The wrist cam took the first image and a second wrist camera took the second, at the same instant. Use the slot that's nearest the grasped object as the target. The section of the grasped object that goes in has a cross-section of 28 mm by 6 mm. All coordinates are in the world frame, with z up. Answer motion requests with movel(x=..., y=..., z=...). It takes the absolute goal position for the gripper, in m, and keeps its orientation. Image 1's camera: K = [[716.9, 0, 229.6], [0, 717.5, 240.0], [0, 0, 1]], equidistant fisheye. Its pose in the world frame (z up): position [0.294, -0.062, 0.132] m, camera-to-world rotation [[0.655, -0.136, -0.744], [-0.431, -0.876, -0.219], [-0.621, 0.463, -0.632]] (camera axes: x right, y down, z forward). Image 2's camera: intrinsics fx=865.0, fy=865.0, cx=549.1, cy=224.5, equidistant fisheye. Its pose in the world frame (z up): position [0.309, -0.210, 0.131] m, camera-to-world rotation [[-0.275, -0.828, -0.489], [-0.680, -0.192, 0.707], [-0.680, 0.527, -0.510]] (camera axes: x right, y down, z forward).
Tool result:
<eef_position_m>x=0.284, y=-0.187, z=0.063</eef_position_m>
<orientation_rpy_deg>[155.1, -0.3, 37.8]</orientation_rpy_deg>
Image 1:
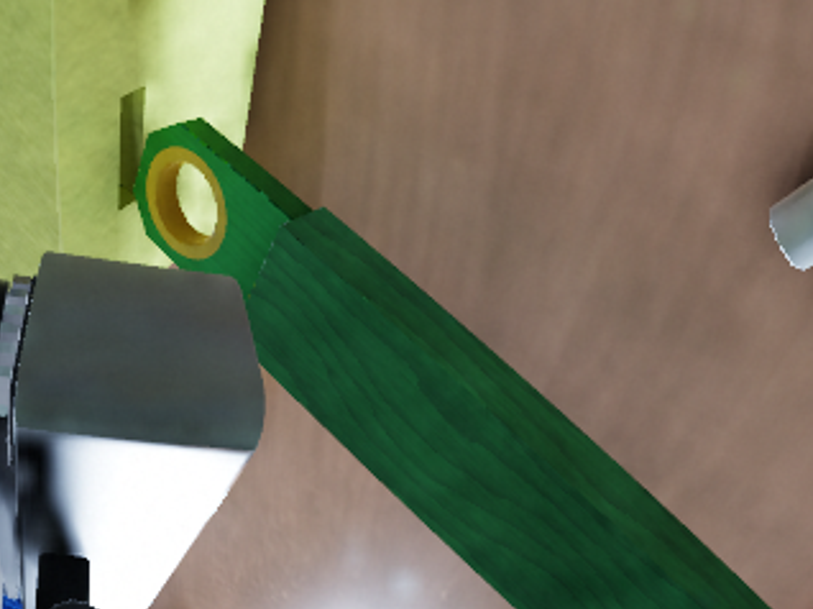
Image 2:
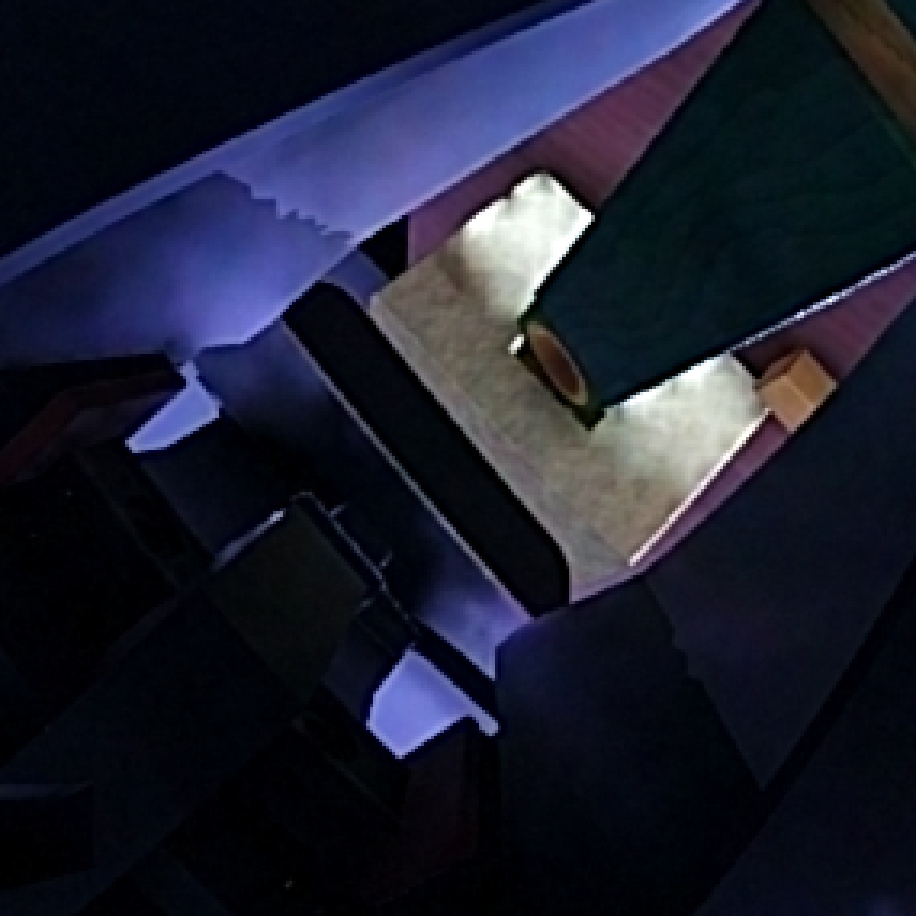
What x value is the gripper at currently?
0.284
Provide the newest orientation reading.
[155.1, -0.3, 37.8]
